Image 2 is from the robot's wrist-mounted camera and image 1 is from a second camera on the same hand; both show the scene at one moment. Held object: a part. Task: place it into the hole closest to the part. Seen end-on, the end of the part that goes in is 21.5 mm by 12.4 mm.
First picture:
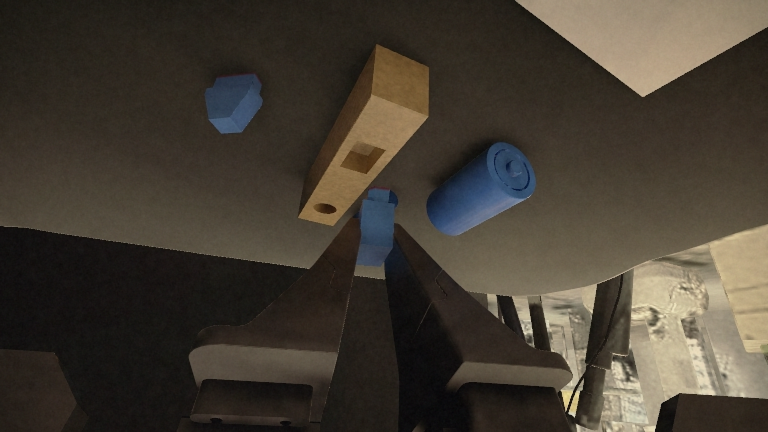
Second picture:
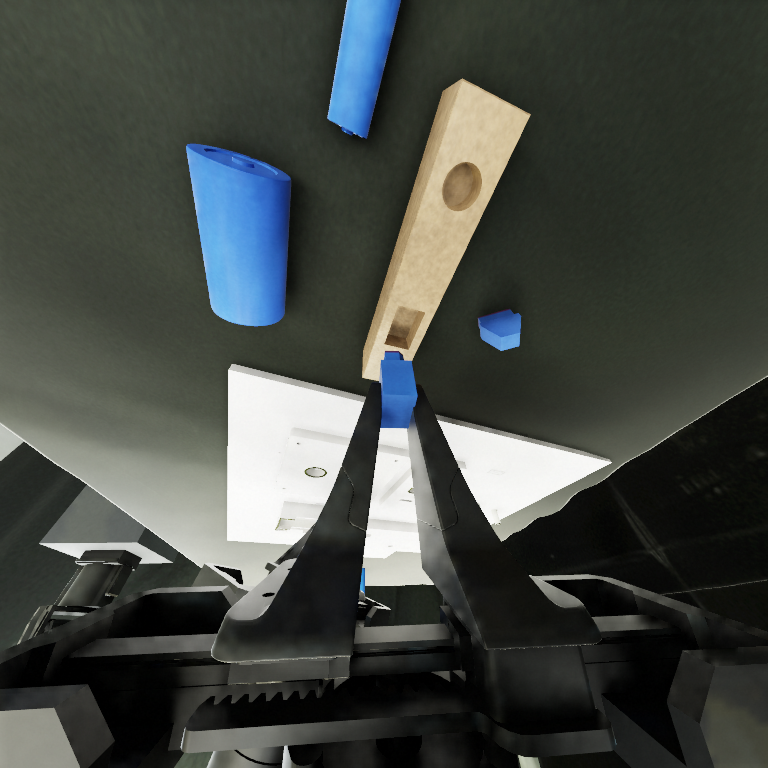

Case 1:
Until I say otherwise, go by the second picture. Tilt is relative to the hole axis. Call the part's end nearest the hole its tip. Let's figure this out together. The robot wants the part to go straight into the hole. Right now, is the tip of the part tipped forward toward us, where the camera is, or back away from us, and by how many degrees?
Forward toward us, 3 degrees.
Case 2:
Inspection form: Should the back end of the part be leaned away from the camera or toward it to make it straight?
The back end should be leaned 3° toward the camera.
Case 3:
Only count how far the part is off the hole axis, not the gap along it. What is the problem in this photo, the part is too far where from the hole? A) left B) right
A
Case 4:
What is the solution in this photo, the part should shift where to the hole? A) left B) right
B
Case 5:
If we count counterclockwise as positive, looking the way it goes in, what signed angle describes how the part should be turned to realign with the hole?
-13°
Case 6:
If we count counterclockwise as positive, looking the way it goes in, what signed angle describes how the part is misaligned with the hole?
13°
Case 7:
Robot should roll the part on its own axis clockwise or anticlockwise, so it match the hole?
clockwise
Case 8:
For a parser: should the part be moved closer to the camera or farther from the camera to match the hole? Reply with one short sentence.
It should be moved closer to the camera.
